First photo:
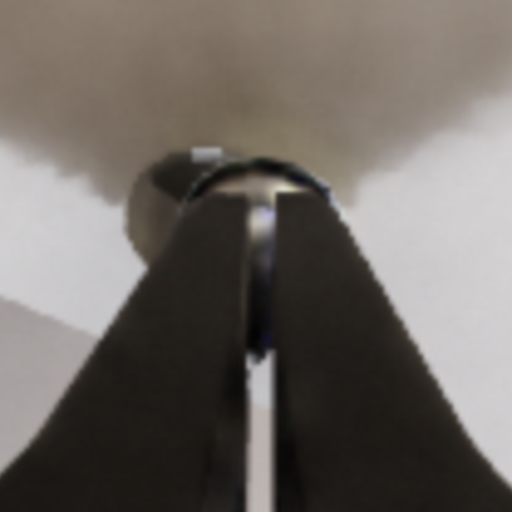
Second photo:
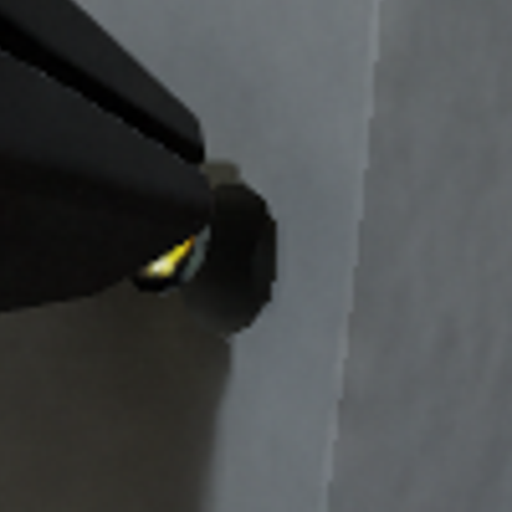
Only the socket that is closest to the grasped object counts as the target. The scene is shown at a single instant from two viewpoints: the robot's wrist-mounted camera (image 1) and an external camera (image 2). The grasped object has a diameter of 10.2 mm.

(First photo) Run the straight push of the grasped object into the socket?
No. Move the grasped object 3.1 mm left and 2.5 mm farther from the camera. Then slide it straight in.
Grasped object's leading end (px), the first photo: [262, 213]
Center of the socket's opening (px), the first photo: [211, 221]
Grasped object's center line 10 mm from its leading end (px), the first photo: [253, 325]
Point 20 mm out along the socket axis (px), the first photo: [184, 466]
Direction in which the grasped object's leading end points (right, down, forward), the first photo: [0.08, -0.40, 0.91]
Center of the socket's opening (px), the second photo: [225, 258]
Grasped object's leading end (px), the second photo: [177, 226]
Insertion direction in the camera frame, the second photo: [0.80, 0.17, 0.57]
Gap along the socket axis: 1.9 mm
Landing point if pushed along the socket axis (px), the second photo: [197, 228]
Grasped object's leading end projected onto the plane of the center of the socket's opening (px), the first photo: [264, 193]
